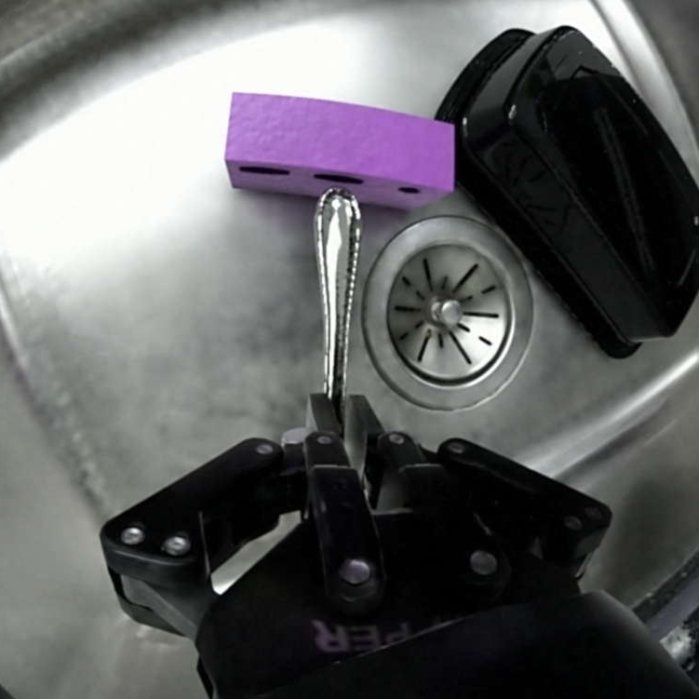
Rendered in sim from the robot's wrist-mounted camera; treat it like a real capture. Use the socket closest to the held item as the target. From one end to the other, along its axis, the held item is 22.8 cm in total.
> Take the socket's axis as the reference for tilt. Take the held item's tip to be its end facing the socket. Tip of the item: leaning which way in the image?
Left
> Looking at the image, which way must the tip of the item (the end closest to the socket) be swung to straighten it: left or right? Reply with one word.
right
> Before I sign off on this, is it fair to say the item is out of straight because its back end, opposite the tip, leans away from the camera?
No
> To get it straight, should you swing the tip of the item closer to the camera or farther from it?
closer
